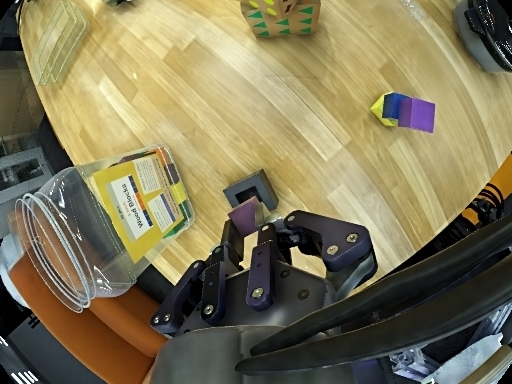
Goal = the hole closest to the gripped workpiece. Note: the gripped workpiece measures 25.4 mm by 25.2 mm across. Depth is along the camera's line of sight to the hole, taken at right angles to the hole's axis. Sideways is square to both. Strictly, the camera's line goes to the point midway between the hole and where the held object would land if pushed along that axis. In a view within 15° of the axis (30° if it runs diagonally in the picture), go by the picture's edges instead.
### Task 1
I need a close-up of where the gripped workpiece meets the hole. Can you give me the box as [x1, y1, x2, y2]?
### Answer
[210, 160, 310, 260]
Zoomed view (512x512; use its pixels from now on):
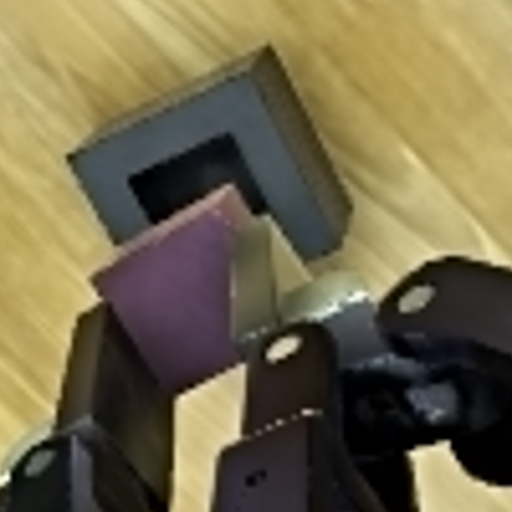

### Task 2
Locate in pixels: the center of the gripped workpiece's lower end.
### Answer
(208, 271)

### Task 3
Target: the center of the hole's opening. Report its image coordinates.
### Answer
(204, 207)

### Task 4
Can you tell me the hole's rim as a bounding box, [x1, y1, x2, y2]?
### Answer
[125, 130, 284, 279]

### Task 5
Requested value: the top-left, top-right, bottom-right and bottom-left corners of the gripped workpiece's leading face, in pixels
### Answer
(118, 246), (232, 181), (300, 296), (185, 358)

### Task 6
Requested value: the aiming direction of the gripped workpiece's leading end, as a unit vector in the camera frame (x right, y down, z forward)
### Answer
[0.10, -0.14, 0.99]

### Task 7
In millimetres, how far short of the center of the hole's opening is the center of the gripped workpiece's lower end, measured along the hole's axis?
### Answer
Hard to tell from this far: about 20 to 45 mm. A closer look would help.

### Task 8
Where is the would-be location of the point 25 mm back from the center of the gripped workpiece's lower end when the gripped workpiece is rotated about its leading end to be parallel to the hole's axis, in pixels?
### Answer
(176, 331)

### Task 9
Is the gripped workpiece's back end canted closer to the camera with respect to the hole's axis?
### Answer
yes

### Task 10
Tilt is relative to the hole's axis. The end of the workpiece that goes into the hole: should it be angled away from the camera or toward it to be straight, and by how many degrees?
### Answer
Toward the camera, 12°

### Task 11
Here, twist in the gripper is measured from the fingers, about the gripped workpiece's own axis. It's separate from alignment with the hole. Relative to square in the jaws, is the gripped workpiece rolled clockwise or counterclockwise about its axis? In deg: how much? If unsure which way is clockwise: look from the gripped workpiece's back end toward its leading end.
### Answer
0°
